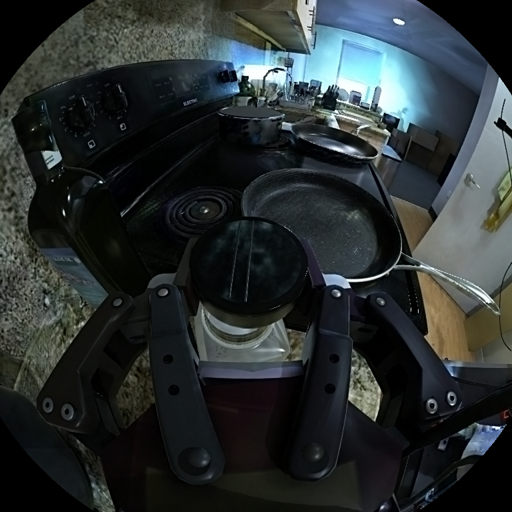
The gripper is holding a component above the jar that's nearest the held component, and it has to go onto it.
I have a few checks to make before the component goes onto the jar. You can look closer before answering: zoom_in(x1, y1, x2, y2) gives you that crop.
zoom_in(170, 210, 350, 390)
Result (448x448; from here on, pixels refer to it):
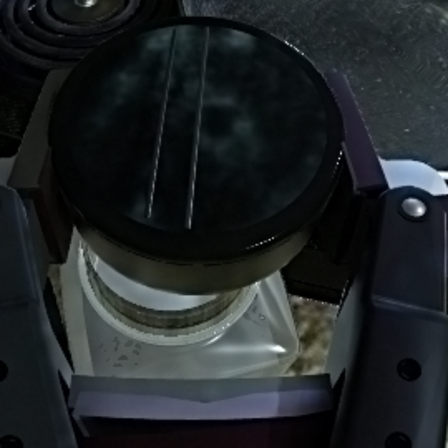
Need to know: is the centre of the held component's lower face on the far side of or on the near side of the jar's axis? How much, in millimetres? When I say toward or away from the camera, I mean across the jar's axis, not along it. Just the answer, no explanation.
near side, 4 mm
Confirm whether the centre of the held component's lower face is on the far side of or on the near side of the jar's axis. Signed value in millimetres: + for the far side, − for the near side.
-4
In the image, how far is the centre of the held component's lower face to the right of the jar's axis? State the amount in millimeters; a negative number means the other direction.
6
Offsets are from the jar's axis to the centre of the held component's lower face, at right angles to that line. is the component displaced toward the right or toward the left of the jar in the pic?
toward the right
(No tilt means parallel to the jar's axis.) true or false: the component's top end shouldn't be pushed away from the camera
false
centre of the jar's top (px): (169, 230)
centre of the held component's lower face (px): (195, 170)
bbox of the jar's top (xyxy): [80, 158, 258, 315]
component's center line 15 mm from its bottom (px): (197, 128)
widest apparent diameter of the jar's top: 178 px
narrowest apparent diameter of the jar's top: 157 px
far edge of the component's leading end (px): (194, 73)
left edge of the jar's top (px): (80, 229)
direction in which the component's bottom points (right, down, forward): [-0.05, 0.61, 0.79]
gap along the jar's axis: 36 mm
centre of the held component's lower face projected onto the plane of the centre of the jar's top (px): (192, 245)
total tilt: 2°
